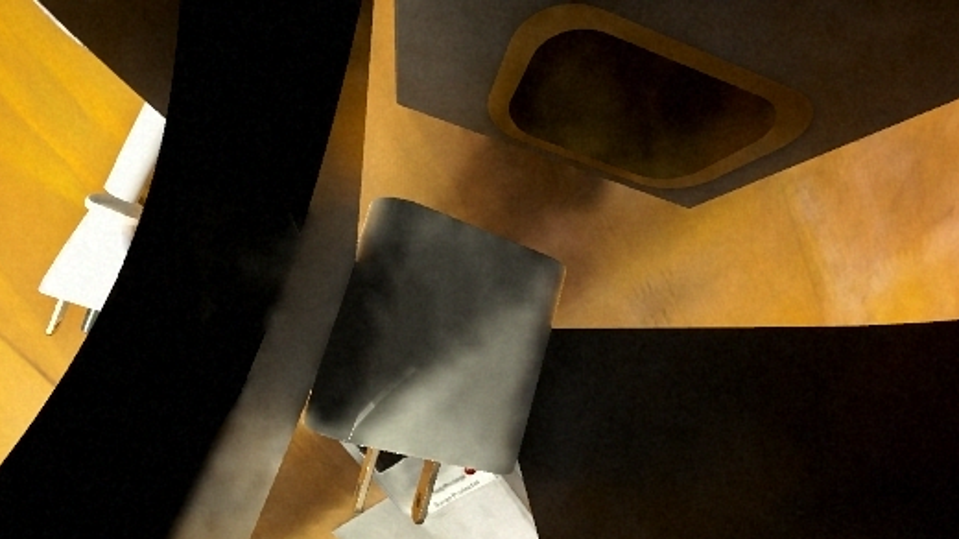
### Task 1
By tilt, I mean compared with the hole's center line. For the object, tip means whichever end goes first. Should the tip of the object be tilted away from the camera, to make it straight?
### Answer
No
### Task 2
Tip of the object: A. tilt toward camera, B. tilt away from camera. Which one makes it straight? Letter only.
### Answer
A
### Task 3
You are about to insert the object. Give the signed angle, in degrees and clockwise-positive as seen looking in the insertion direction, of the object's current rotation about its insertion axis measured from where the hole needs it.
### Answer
+8.0°
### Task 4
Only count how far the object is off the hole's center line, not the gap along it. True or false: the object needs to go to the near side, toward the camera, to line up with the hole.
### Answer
True
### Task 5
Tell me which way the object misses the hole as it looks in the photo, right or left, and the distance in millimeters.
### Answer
Left, 25 millimeters
